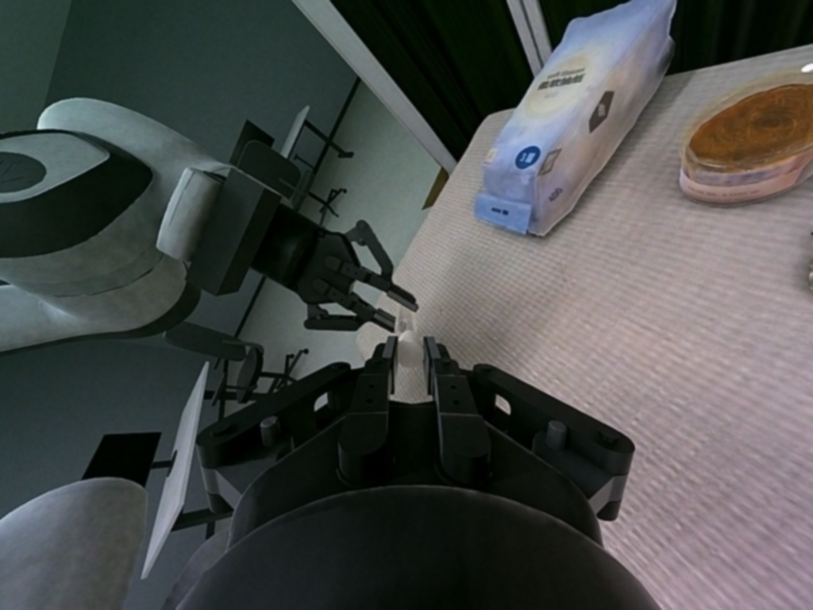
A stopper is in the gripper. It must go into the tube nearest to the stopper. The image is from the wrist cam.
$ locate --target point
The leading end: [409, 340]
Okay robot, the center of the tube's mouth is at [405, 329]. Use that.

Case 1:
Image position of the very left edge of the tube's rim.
[395, 330]

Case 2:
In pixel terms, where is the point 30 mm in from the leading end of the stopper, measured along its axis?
[410, 354]

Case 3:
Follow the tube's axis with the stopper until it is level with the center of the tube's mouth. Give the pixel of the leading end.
[409, 329]

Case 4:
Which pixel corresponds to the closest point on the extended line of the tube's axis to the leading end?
[405, 339]

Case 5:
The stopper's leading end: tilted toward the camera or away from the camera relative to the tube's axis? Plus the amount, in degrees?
Away, 1°

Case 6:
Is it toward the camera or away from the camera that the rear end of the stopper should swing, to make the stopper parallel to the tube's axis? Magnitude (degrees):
Away, 1°

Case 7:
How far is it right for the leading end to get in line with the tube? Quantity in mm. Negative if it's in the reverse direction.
-3.1

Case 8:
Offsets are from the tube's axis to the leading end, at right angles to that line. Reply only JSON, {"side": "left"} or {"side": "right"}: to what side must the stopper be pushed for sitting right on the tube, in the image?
{"side": "left"}

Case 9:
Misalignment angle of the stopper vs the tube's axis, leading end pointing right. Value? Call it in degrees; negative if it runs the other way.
1

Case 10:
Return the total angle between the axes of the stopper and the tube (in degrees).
1°
